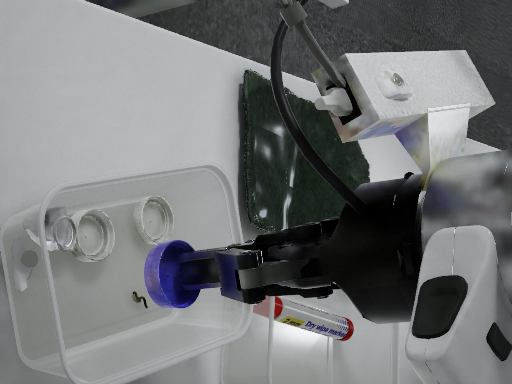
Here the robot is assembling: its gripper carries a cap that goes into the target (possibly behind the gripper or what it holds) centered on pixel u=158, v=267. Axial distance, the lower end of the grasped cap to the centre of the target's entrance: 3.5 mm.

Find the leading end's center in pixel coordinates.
x=166, y=275
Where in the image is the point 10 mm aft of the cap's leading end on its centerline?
x=179, y=274
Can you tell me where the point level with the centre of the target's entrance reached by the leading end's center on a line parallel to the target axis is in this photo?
x=161, y=275
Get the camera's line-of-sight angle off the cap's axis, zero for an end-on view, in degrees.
49
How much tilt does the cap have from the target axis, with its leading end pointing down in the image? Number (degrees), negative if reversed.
0
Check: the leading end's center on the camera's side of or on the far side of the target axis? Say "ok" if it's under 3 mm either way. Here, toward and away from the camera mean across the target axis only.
ok
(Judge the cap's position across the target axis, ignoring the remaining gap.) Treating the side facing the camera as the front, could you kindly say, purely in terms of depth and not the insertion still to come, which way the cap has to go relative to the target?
Toward the front
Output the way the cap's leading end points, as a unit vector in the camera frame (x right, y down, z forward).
[-0.80, 0.12, 0.59]
